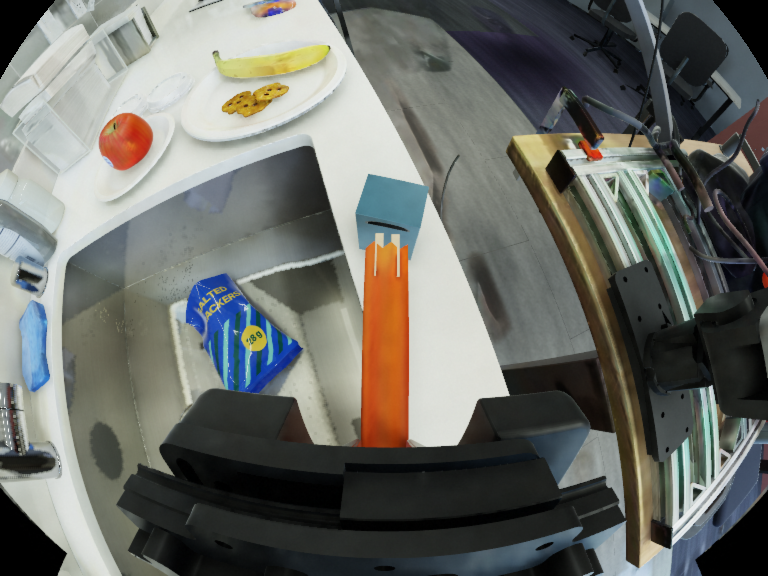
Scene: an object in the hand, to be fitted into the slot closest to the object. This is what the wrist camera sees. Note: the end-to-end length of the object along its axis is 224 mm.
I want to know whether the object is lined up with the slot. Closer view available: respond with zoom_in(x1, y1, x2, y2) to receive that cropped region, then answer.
zoom_in(290, 160, 500, 370)
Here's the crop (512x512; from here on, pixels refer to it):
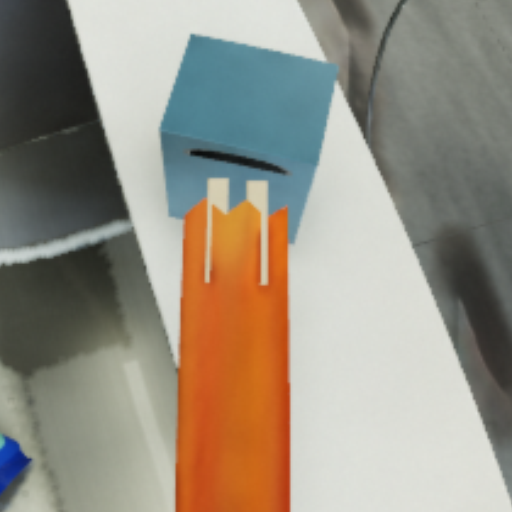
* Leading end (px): (237, 181)
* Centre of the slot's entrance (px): (237, 159)
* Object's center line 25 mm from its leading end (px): (236, 274)
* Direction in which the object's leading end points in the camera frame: [0.02, -0.95, 0.30]

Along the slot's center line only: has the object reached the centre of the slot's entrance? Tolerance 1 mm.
No
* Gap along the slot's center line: 10.9 mm
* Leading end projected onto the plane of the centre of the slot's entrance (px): (247, 145)
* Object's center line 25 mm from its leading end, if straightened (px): (213, 272)
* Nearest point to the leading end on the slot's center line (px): (228, 195)

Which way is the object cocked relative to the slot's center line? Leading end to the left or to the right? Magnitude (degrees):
12.4° left

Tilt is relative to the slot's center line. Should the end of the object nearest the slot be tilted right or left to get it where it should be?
right

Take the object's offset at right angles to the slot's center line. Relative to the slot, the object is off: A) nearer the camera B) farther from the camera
A

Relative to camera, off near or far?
Near
